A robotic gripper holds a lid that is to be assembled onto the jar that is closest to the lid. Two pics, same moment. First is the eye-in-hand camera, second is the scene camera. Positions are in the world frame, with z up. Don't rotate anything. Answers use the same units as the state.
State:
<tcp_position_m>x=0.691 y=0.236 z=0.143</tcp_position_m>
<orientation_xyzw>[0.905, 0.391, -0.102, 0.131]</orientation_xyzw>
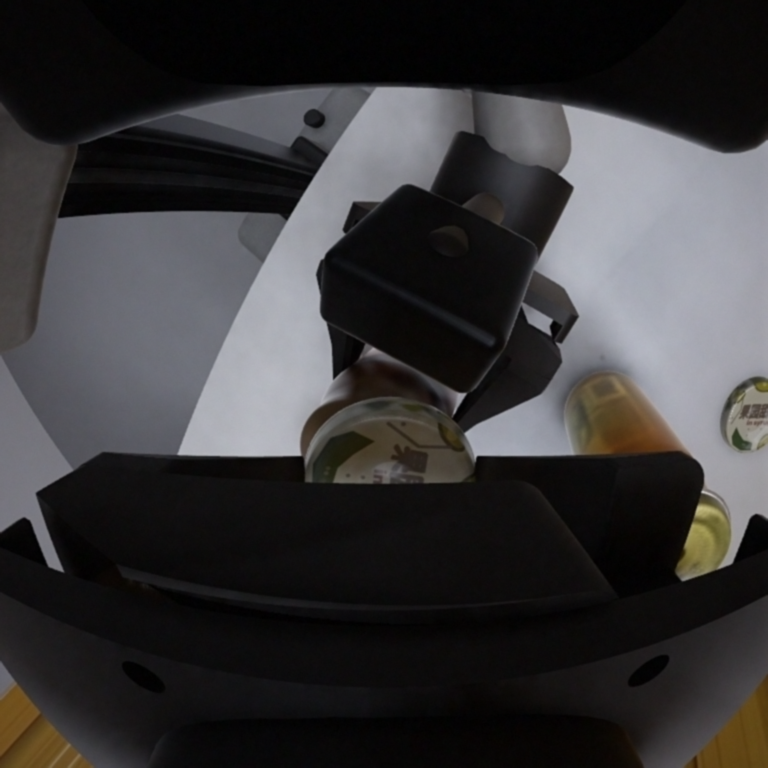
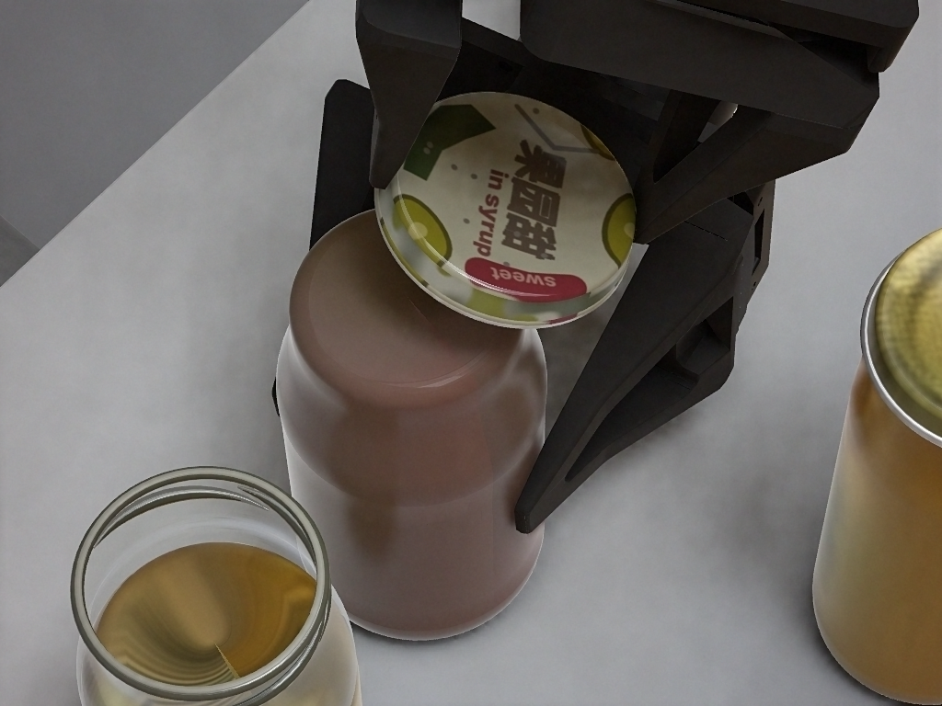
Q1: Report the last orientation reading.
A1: [0.905, 0.391, -0.102, 0.131]

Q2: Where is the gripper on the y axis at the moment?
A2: 0.236 m

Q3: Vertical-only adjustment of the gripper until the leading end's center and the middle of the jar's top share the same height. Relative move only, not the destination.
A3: x=0.000 y=0.000 z=-0.018
